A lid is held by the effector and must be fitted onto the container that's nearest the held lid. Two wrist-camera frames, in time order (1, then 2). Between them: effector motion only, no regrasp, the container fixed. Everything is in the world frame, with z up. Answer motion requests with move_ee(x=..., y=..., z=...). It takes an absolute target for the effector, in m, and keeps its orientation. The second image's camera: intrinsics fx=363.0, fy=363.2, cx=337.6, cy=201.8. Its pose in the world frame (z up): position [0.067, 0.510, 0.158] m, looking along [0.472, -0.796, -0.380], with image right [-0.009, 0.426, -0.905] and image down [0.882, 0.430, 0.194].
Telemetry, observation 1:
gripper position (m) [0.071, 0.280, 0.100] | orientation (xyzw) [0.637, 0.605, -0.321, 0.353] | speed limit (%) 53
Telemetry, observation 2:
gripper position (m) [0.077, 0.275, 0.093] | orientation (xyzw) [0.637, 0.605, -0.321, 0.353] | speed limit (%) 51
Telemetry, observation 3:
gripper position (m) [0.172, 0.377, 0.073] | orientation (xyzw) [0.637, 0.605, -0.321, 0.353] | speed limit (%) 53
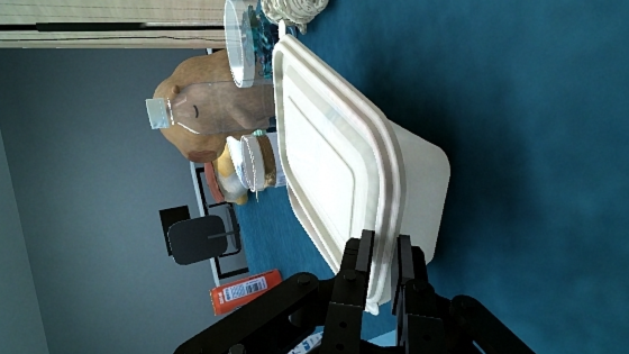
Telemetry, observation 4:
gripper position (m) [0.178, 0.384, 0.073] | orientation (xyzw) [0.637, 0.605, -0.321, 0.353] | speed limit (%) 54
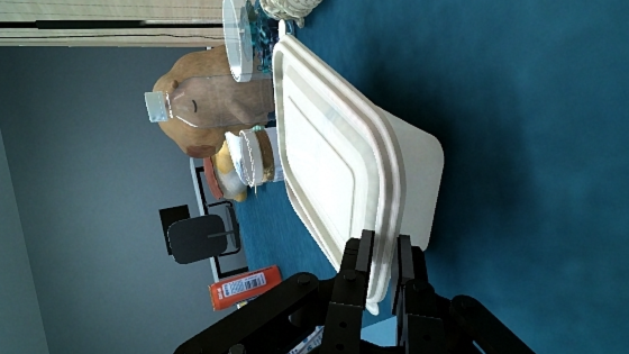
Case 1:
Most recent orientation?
[0.637, 0.605, -0.321, 0.353]
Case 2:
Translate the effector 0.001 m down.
move_ee(x=0.178, y=0.384, z=0.072)
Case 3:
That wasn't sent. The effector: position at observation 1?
[0.071, 0.280, 0.100]
